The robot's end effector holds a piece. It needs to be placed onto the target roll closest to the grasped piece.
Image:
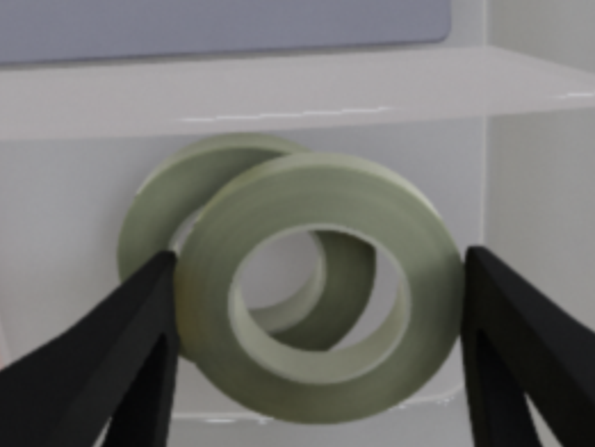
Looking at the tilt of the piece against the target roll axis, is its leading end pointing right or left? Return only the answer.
right
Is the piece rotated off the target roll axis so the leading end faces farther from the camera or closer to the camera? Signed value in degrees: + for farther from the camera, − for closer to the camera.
+4
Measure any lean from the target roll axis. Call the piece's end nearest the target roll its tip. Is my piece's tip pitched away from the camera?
Yes.
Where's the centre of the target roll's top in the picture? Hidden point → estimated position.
(246, 271)
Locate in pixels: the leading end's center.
(319, 284)
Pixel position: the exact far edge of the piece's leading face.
(322, 397)
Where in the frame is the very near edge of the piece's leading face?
(315, 151)
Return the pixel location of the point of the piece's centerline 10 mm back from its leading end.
(319, 307)
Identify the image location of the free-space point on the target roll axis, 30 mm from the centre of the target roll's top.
(241, 357)
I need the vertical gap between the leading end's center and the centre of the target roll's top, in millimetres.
6.8
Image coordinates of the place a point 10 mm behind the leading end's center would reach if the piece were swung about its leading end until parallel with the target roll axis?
(323, 311)
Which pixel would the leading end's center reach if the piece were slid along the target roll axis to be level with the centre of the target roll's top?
(316, 268)
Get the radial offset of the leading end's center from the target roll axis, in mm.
13.9
